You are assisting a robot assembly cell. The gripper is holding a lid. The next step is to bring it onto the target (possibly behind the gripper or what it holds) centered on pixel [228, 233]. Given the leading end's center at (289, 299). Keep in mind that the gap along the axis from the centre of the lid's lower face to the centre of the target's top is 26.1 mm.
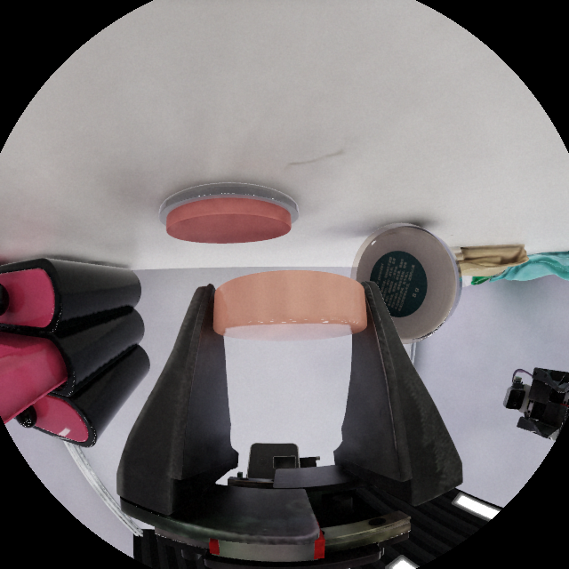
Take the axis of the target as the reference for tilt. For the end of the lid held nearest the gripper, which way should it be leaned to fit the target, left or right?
right
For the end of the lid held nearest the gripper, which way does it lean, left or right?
left
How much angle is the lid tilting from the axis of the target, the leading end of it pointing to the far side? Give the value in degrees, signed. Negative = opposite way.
20.8
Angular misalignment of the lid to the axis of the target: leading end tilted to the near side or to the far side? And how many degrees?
Far side, 20.8°
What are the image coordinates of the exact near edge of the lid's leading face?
(305, 269)
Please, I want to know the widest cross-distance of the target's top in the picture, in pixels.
124 px
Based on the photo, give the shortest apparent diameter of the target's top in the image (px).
29 px
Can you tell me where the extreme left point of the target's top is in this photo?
(170, 237)
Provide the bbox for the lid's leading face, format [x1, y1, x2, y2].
[214, 269, 364, 314]
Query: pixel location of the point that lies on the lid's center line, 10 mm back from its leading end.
(290, 325)
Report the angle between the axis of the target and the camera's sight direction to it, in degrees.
77.4°
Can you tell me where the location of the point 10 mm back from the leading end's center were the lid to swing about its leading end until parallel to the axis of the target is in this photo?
(290, 325)
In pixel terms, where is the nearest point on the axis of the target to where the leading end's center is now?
(230, 301)
